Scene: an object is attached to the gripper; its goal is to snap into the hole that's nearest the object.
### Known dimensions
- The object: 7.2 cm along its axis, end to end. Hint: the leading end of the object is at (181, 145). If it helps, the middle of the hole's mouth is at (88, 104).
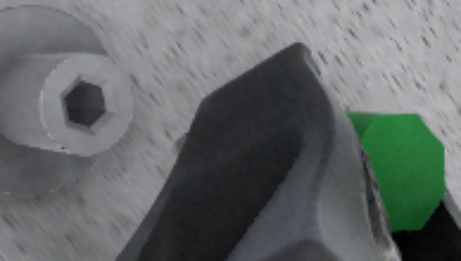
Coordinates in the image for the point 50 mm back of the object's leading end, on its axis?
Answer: (315, 162)

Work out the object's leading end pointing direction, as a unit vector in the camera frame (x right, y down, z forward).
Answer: [-0.45, 0.11, 0.89]

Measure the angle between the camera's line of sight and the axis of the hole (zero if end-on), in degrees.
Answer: 23 deg

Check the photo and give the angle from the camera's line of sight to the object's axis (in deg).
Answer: 25 deg

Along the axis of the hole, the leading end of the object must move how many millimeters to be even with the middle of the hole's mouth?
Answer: 25.8 mm

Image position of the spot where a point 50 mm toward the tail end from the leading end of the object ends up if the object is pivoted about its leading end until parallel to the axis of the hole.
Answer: (331, 166)

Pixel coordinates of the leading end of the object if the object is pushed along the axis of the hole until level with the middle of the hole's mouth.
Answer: (125, 138)

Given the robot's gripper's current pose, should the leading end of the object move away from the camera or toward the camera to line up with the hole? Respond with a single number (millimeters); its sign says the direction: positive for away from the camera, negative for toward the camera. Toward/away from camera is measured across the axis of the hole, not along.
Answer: -9.6

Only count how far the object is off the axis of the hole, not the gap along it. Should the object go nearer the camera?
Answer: Yes

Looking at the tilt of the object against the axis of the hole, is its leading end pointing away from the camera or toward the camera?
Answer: away

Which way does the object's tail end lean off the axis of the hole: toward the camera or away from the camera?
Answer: toward
